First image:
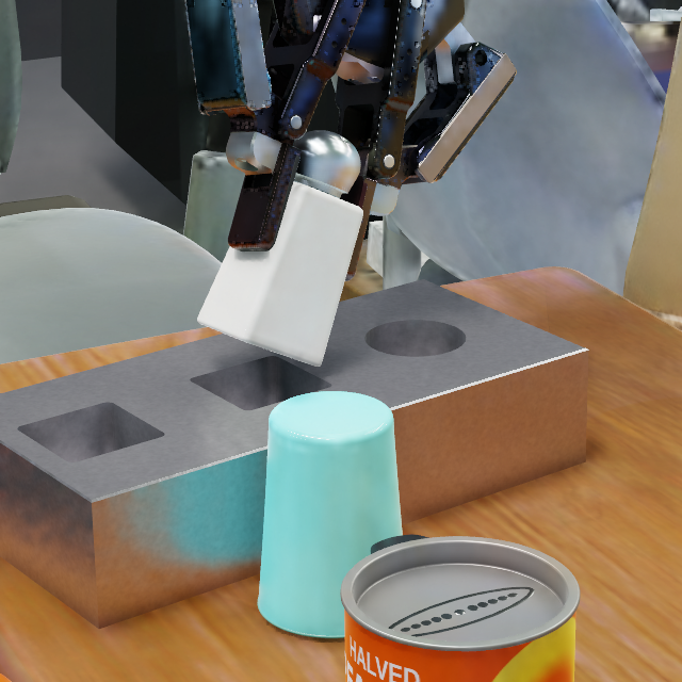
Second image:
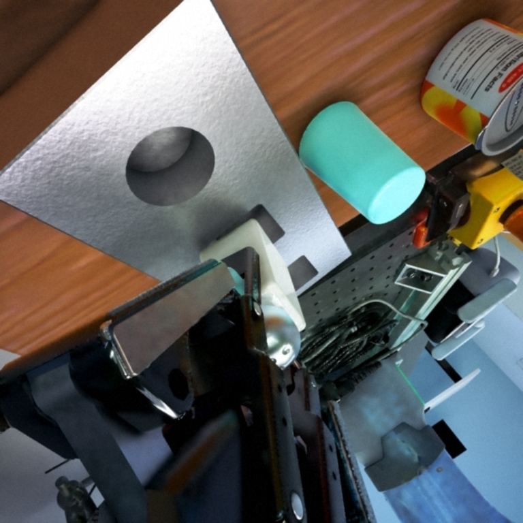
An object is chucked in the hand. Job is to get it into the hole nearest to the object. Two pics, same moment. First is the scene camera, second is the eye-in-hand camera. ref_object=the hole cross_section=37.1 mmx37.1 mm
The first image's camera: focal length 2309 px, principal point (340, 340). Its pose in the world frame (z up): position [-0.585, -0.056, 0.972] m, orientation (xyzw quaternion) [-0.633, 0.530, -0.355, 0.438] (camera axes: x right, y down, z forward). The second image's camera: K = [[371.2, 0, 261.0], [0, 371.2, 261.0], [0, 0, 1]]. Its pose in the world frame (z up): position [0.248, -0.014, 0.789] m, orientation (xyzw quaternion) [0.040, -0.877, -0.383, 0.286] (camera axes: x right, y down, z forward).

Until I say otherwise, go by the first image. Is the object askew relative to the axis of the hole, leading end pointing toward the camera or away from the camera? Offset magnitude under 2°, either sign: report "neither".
Toward

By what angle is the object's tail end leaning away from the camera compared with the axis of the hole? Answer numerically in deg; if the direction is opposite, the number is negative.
20

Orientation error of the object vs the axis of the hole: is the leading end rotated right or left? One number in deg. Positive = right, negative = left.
-22

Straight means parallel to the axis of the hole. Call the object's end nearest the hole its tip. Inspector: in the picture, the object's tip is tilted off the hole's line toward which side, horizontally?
Left

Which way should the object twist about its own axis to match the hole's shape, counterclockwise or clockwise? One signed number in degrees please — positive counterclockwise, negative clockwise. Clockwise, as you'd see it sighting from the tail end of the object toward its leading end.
4

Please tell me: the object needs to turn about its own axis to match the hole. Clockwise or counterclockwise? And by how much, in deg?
Counterclockwise, 4°

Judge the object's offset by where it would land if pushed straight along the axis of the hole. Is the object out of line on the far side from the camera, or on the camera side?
On the far side from the camera, 8.2 mm.

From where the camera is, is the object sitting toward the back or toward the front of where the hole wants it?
back

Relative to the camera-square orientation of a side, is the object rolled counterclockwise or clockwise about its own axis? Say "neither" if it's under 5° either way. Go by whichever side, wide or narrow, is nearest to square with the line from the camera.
Counterclockwise

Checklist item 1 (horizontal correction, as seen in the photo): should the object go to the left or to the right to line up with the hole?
Right

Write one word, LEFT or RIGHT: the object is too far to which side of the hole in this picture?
LEFT

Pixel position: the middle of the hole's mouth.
(260, 382)

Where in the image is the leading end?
(257, 345)

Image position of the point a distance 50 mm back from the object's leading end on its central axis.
(306, 211)

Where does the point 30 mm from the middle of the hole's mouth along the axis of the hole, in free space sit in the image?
(258, 302)

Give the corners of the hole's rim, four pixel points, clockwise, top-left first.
(187, 379), (273, 354), (334, 385), (246, 411)

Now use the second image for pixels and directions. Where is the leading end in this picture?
(243, 258)

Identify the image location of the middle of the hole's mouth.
(248, 240)

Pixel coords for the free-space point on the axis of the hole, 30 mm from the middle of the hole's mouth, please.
(274, 278)

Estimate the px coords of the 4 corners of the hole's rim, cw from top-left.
(205, 247), (260, 202), (286, 233), (238, 271)

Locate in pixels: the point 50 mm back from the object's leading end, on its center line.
(258, 313)

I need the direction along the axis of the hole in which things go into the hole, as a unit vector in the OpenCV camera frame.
[-0.47, -0.69, 0.54]

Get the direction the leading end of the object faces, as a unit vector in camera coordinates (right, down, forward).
[-0.17, -0.46, 0.87]

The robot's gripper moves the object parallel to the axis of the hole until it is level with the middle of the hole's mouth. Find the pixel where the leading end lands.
(235, 245)

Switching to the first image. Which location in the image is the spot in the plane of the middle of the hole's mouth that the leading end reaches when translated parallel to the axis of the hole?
(258, 373)
